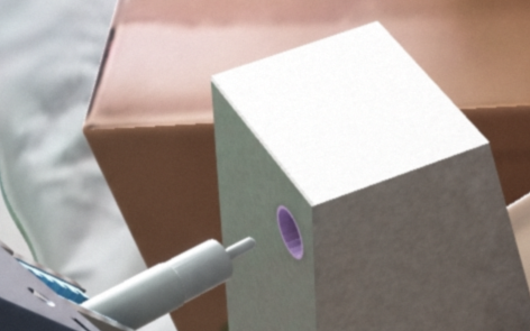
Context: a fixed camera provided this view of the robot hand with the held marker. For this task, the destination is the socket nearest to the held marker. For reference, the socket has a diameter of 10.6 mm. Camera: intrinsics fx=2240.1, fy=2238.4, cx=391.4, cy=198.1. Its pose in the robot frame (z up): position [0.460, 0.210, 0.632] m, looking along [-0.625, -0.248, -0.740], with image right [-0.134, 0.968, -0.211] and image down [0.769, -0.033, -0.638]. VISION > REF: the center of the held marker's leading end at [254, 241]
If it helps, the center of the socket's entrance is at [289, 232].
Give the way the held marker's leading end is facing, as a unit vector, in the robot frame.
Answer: [-0.75, 0.57, -0.33]

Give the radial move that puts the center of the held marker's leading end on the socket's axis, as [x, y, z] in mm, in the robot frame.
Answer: [-1.6, -2.5, -3.8]

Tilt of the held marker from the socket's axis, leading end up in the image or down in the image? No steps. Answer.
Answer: up

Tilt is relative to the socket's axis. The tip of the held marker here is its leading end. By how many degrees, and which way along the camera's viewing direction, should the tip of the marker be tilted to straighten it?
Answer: 14° toward the camera

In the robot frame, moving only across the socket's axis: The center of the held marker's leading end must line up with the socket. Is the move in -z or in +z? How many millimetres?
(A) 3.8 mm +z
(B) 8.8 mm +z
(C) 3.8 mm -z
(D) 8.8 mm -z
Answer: C

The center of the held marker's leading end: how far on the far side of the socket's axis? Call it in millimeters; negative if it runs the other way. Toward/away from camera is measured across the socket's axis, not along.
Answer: -4.8

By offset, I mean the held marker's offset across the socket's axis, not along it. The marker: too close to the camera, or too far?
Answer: Too close

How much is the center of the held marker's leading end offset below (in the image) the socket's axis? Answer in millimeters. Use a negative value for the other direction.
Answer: -0.8

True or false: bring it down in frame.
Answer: True

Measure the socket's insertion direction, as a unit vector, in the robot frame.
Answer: [-0.59, 0.77, -0.25]
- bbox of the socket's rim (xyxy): [278, 208, 301, 256]
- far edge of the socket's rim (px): [282, 235]
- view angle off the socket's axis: 72 deg
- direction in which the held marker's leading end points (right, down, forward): [0.72, -0.39, 0.57]
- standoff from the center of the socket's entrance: 9.5 mm
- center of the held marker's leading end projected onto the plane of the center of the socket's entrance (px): [295, 226]
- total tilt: 16 deg
